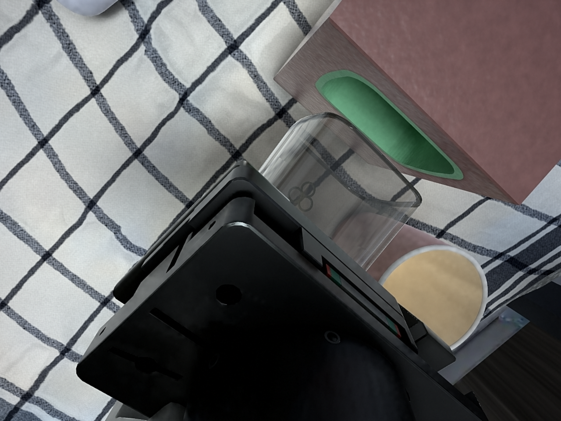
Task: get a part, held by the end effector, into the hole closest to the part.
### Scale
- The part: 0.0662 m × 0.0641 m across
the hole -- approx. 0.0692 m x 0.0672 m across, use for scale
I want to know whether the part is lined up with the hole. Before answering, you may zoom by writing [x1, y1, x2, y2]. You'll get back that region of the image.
[230, 10, 490, 270]
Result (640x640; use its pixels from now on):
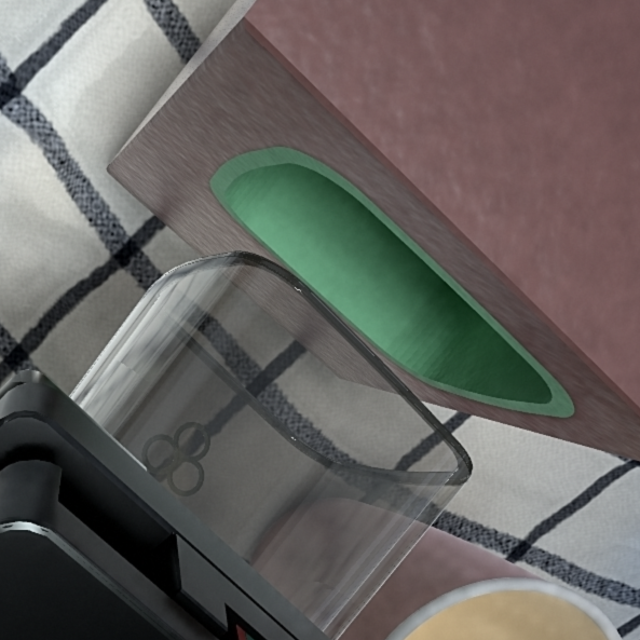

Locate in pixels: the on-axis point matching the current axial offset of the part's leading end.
(299, 376)

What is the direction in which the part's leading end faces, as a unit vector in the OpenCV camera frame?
[0.61, -0.78, 0.12]

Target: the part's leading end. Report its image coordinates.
(298, 375)

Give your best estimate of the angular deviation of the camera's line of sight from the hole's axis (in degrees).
75.9°

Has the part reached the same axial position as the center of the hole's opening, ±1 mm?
No

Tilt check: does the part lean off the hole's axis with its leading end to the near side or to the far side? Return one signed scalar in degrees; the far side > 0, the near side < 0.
12.4

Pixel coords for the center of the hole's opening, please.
(371, 289)

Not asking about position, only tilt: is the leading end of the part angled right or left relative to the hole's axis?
Left

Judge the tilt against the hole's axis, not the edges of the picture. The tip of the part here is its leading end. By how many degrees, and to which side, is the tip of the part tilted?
1.7° to the left

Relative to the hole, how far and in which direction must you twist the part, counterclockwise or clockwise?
Twist it 2.5° counterclockwise.

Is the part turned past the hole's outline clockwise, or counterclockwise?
clockwise

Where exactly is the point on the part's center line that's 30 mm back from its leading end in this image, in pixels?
(209, 489)

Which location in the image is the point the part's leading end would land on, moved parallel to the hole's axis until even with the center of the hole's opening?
(370, 287)

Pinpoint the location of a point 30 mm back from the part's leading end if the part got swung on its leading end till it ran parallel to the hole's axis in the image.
(204, 489)
